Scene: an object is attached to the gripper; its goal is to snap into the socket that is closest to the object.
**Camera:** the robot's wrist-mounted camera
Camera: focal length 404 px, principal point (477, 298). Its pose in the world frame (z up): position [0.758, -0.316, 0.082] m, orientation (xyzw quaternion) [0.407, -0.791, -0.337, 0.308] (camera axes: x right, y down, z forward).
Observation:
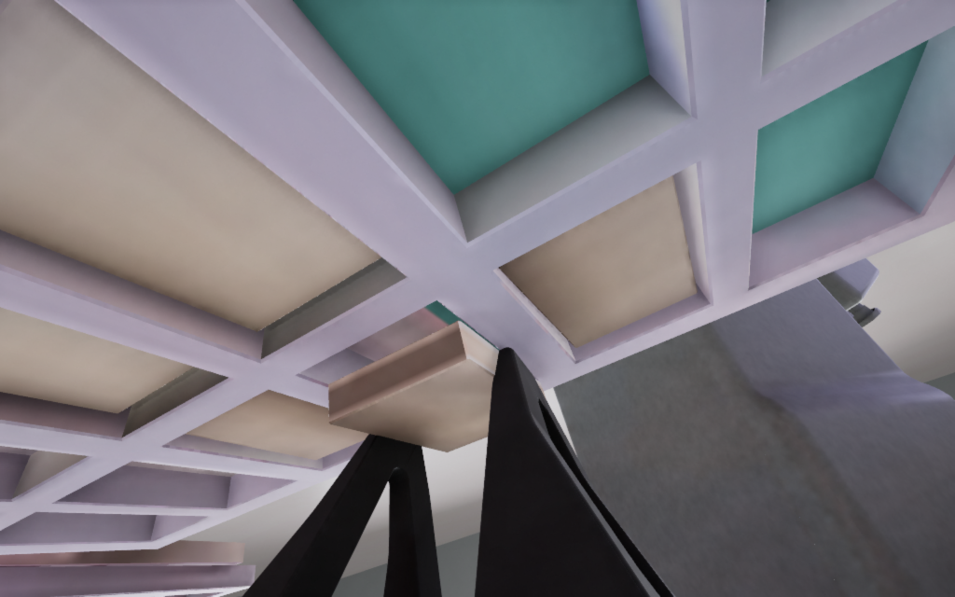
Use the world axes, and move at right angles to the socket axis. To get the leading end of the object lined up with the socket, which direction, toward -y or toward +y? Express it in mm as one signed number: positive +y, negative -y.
2.2

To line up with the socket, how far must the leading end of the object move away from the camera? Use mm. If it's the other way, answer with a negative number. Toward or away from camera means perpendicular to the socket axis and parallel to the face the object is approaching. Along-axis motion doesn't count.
-2.1

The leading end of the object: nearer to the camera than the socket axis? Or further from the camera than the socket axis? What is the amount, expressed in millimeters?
2.1 mm further

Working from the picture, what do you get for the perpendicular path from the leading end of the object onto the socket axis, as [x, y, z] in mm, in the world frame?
[3.6, 2.2, 0.0]

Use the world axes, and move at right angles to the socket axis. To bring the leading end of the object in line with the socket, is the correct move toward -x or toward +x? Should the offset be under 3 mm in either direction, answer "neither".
+x

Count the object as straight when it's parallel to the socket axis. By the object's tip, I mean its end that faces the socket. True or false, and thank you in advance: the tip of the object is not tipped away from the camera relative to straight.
True

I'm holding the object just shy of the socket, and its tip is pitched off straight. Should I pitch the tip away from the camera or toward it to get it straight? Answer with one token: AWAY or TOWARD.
AWAY

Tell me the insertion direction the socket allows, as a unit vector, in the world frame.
[0.00, 0.00, -1.00]

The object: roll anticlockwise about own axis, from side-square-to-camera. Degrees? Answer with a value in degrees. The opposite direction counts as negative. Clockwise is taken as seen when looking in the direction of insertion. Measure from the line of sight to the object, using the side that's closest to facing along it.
27

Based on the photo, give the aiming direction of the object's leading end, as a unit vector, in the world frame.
[0.03, 0.00, -1.00]
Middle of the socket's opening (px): (433, 377)
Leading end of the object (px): (448, 383)
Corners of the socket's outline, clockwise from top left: (296, 375), (437, 300), (537, 378), (432, 423)
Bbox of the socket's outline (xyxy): [296, 300, 537, 423]
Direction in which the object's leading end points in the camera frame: [-0.22, -0.80, 0.56]
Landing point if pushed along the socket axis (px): (447, 377)
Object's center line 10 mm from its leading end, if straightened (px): (455, 417)
